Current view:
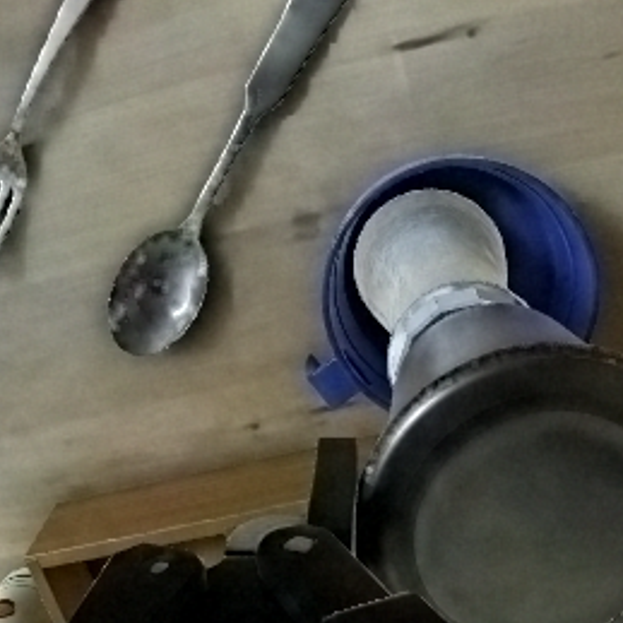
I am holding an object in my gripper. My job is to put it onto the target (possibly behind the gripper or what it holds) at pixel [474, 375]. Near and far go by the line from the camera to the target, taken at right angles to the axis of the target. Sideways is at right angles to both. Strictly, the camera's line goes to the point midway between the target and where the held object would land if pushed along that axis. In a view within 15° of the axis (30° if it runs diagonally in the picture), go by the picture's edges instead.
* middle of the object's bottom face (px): [494, 403]
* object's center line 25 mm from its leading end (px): [512, 445]
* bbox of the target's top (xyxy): [395, 298, 551, 447]
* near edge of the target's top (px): [445, 304]
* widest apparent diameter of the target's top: 157 px
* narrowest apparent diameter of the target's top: 145 px
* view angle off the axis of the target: 22 degrees
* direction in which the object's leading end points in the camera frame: [0.03, -0.39, 0.92]
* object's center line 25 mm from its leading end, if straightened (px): [513, 449]
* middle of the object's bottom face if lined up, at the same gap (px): [496, 433]
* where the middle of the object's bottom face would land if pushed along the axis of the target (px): [472, 350]
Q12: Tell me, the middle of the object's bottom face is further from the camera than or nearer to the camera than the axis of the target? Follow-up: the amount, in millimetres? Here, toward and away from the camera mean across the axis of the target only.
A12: 7.2 mm nearer
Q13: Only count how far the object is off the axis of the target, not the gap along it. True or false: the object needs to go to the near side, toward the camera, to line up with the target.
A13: False
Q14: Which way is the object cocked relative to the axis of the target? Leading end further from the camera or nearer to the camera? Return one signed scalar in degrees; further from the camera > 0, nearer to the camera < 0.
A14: 2
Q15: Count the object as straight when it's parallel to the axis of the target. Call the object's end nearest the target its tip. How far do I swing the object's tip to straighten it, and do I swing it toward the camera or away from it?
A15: 2°, toward the camera
